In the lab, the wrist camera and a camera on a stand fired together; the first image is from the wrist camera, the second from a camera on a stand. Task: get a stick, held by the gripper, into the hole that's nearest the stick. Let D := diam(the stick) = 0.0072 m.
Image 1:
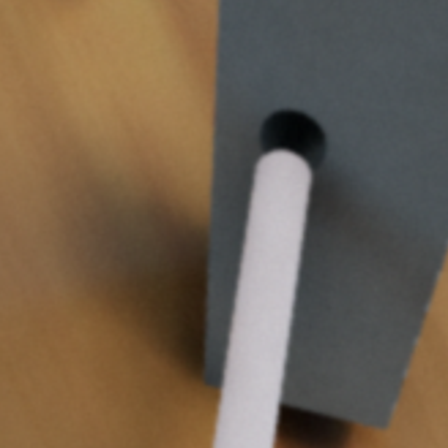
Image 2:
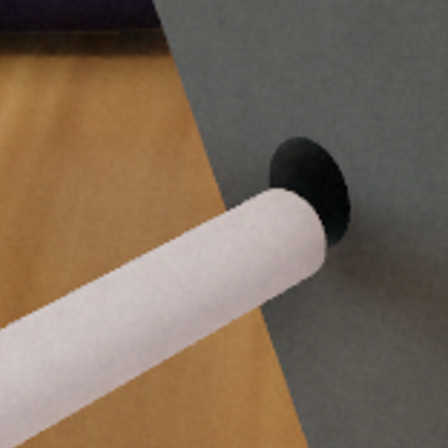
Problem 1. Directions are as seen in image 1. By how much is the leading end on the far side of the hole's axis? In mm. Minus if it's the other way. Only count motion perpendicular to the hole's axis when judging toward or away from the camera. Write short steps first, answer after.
Image 1: leading end at (284,170), hole at (293,142)
Image 2: leading end at (292,231), hole at (308,193)
Let g be the gap along the axis, d the offset away from image 1's camera, and s the offset to the right in image 1
s ≈ -0.2 mm
In image 1 it looks 3.3 mm out along the axis: 0.66 g + 0.75 d = 3.3
In image 2 it looks 2.3 mm across the axis (down is positive): 0.99 d + 0.16 s = 2.3
Solving: g = 2.3 mm, d = 2.4 mm
=> 2.4
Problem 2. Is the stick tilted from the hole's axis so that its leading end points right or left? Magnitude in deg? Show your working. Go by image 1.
Leading end at (284,170)
30 mm back along its center line: (253,377)
If it were straight, that would be at (231,356)
The difference has a component of 27.5 px right
At about 8.22 px/mm, that's 27.5 / 8.22 = 3.3 mm
Its rear end leans asin(3.3 / 30) = 6° that way, so its leading end points left
=> Left, 6°
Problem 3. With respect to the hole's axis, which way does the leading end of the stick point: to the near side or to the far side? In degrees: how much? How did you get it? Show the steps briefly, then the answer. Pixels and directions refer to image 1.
Leading end at (284,170)
30 mm back along its center line: (253,377)
If it were straight, that would be at (231,356)
The difference has a component of 13.7 px to the far side
At about 5.31 px/mm, that's 13.7 / 5.31 = 2.6 mm
Its rear end leans asin(2.6 / 30) = 5° that way, so its leading end points to the near side
=> Near side, 5°
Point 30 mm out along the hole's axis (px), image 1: (240,329)
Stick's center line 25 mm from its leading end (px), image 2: (56,360)
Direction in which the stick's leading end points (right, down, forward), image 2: [0.67, -0.36, 0.65]
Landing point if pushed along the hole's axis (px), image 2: (314,223)
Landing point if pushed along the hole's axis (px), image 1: (287,156)
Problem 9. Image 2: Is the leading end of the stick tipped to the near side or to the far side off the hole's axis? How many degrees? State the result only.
Far side, 6°
